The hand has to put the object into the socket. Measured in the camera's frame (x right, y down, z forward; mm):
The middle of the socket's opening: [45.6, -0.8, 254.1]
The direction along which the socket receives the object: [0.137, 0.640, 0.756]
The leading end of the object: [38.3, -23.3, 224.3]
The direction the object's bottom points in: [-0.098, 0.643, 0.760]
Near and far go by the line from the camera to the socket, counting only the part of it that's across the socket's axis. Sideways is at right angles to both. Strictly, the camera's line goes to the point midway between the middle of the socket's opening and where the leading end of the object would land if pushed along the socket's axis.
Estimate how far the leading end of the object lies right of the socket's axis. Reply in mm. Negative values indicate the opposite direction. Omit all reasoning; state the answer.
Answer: -1.9
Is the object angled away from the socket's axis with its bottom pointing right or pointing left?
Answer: Left
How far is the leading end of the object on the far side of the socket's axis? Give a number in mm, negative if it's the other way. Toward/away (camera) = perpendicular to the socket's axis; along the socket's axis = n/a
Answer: -2.3
